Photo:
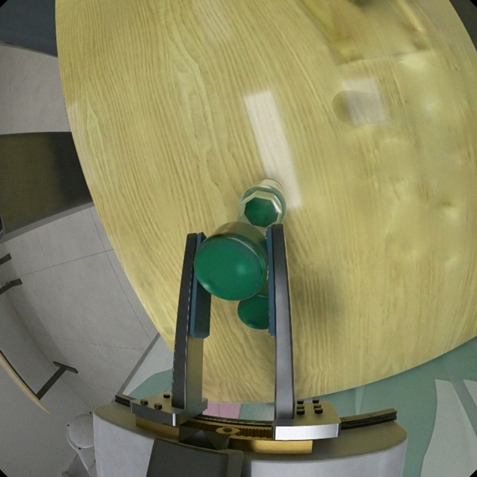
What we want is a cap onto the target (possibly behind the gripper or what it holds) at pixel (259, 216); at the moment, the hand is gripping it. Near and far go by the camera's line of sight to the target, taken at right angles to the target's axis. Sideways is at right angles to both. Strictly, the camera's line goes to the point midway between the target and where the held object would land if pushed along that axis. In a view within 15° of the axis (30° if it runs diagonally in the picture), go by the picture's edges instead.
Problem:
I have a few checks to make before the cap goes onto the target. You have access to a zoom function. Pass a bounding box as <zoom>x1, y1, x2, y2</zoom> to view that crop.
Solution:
<zoom>200, 190, 330, 320</zoom>
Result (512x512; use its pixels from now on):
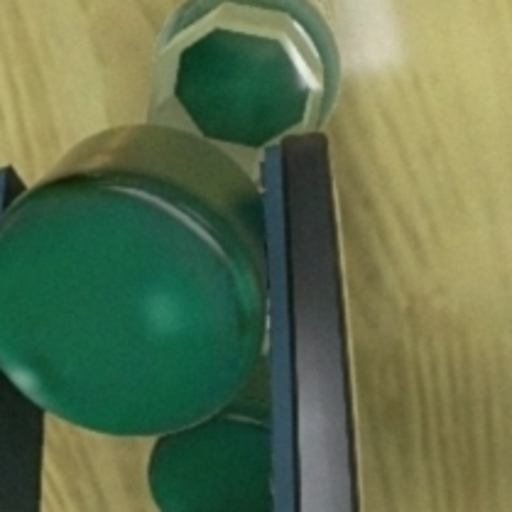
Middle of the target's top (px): (233, 106)
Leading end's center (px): (150, 242)
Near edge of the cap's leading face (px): (196, 133)
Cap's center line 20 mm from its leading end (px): (119, 307)
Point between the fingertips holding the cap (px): (145, 188)
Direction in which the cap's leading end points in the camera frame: [0.18, -0.33, 0.93]
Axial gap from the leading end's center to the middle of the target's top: 25.2 mm
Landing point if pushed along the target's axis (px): (177, 183)
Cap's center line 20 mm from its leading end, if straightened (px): (119, 307)

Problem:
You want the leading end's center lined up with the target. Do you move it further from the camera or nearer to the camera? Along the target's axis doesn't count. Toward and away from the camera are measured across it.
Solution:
Nearer
